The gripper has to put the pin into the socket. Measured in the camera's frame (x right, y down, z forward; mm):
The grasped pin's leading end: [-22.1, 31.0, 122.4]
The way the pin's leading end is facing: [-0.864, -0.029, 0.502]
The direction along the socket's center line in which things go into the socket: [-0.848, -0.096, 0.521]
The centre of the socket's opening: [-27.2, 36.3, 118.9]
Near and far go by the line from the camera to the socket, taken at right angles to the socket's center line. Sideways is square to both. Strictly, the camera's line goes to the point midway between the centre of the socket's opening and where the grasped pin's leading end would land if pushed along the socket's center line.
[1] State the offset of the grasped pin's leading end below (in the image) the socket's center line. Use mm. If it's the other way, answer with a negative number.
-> -7

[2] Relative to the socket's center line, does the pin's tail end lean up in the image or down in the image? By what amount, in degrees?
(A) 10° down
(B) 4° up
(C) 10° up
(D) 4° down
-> B

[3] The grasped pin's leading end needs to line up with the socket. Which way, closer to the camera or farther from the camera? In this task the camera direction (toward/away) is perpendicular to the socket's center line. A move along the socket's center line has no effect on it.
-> Closer
